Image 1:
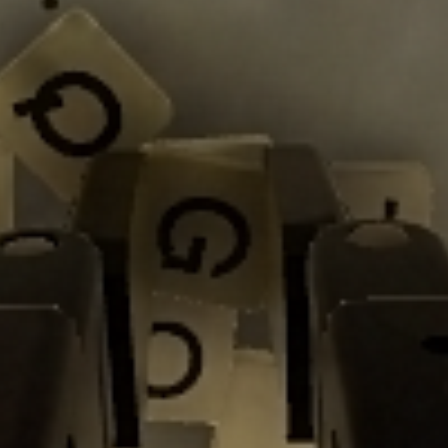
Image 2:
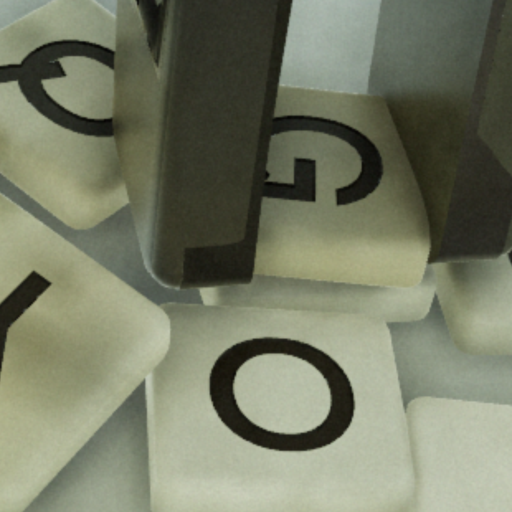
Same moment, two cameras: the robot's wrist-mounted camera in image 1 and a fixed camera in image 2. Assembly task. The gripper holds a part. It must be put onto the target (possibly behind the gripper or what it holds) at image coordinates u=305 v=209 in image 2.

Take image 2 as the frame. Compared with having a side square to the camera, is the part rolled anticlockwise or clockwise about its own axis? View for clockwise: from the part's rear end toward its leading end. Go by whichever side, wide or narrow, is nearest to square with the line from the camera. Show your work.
Across its leading end, its midline runs from (190, 188) to (418, 212)
Square to the camera, that would run from (191, 180) to (418, 220)
So it's rolled about 6° anticlockwise
=> Anticlockwise

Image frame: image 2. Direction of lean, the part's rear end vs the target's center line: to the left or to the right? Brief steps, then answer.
Leading end at (305, 200)
10 mm back along its center line: (322, 107)
If it were straight, that would be at (329, 105)
The difference has a component of 6.0 px to the left
At about 12.85 px/mm, that's 6.0 / 12.85 = 0.5 mm
Its rear end leans asin(0.5 / 10) = 3° that way, so its leading end points to the right
=> Left

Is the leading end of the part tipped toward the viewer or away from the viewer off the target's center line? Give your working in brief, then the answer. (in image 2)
If it were straight, the part would be seen about 50° from end-on
It's seen about 47° from end-on
Its rear end leans 50 - 47 = 3° toward the viewer, so its leading end points away from the viewer
=> Away

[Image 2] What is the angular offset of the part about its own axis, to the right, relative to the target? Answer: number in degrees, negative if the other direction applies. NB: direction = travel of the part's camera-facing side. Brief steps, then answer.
Across its leading end, its midline runs from (190, 188) to (418, 212)
Matched to the target, that would run from (192, 209) to (414, 192)
So it's rolled about 15° to the left
=> -15

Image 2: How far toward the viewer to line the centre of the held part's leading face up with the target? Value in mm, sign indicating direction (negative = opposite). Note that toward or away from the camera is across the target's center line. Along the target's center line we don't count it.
-0.5

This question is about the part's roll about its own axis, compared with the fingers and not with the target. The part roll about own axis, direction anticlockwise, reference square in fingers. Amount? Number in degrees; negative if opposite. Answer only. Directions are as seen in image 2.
-13
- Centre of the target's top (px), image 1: (206, 216)
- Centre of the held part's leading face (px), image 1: (204, 222)
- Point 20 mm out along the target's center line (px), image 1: (220, 272)
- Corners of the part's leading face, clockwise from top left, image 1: (147, 140), (292, 168), (260, 301), (120, 274)
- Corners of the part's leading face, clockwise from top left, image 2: (196, 113), (415, 137), (422, 294), (183, 271)
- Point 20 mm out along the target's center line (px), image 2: (353, 11)
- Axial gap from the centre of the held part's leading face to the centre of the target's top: 1.3 mm
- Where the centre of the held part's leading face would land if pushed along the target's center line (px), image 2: (302, 212)
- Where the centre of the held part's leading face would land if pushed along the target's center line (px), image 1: (204, 219)
